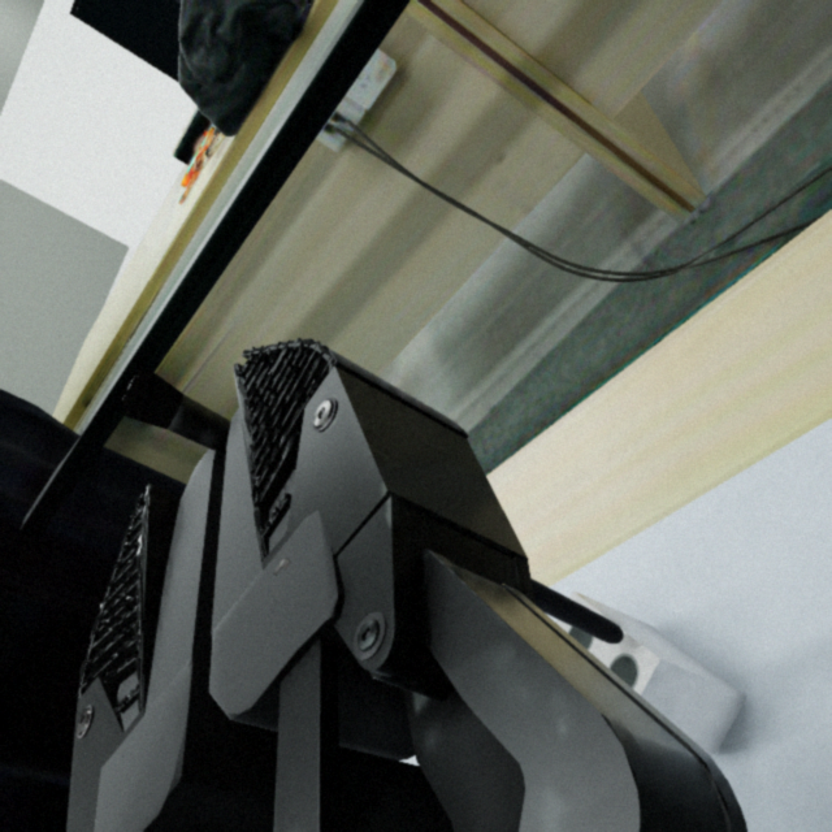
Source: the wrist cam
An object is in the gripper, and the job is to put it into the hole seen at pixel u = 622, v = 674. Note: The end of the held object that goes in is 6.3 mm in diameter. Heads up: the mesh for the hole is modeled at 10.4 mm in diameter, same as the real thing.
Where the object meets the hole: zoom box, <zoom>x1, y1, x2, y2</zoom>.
<zoom>530, 560, 690, 720</zoom>
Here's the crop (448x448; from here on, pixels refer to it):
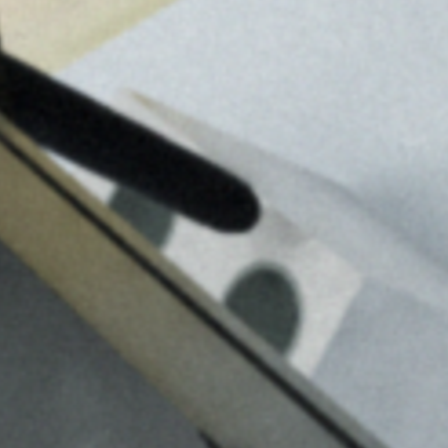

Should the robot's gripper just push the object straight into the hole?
No. Swing the object's tail end 3 degrees toward the bottom of the picture, pivoting on its leading end. Move the object 9.2 mm toward the bottom of the picture and 2.8 mm toward the viewer. Then guide it straight in.

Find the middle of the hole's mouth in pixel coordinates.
(258, 320)

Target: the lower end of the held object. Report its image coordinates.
(251, 216)

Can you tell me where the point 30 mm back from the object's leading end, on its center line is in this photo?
(43, 110)

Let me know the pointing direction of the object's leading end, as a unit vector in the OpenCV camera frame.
[0.77, 0.46, 0.44]

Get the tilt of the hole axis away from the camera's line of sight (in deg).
45 degrees

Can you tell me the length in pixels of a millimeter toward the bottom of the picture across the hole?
10.2

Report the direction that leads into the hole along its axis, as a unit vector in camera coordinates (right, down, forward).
[0.81, 0.42, 0.42]

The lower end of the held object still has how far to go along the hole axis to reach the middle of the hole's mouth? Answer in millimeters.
2.7 mm

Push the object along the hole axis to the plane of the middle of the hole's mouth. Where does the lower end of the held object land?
(270, 224)
